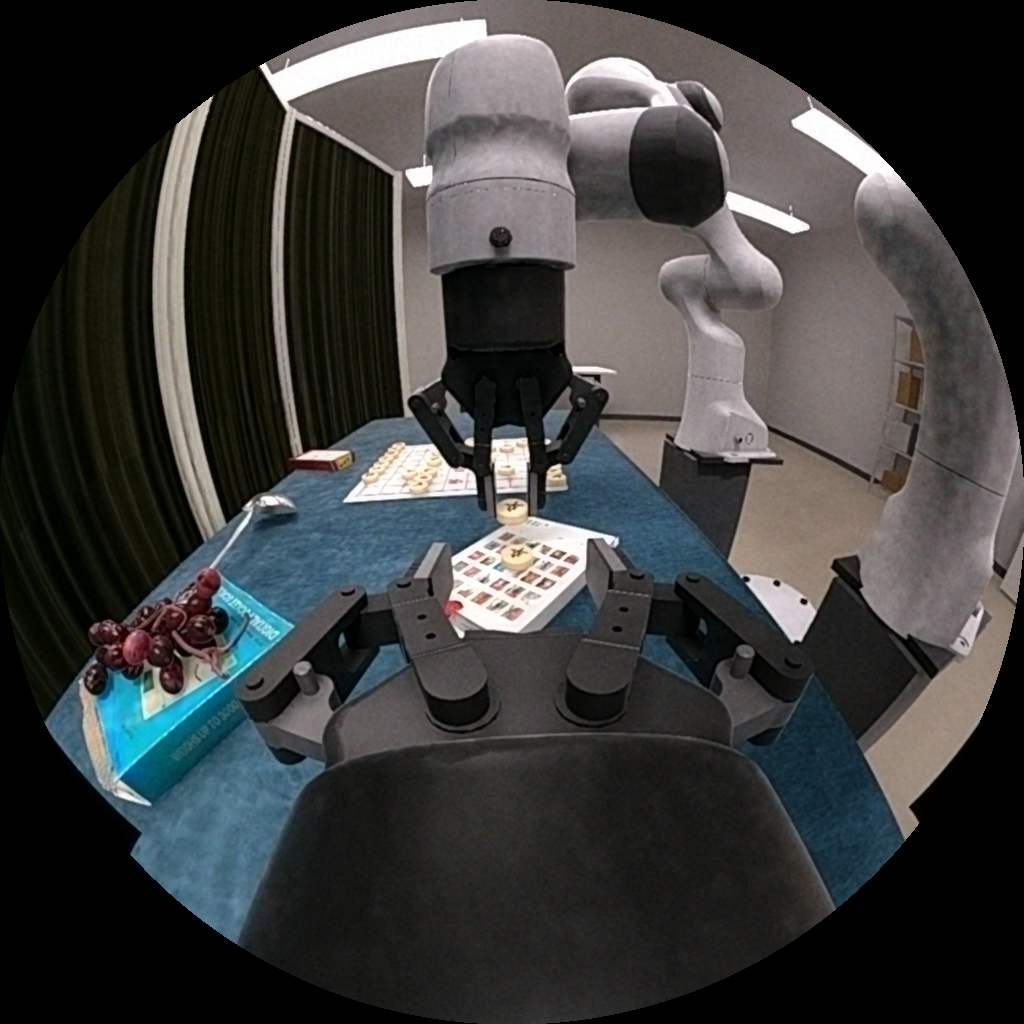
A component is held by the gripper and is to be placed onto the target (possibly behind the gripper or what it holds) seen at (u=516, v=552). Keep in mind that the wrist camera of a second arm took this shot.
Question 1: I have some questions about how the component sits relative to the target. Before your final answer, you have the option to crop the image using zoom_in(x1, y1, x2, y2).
zoom_in(460, 480, 560, 580)
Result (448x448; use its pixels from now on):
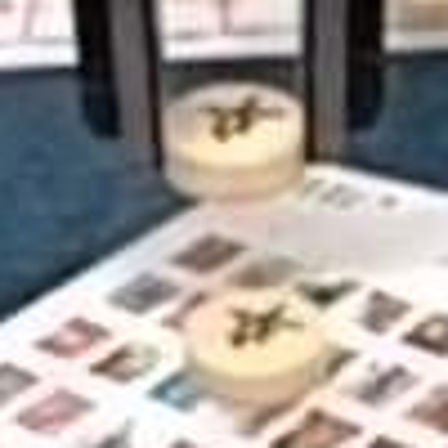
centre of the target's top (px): [254, 324]
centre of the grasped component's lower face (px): [235, 167]
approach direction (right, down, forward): [0.03, 0.90, 0.44]
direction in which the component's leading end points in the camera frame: [0.03, 0.86, 0.51]
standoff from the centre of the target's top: 21.7 mm
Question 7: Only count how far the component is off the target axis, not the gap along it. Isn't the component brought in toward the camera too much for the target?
No
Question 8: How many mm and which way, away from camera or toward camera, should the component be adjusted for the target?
16.8 mm toward the camera.
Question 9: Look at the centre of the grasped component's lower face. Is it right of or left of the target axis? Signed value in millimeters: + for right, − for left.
-2.5
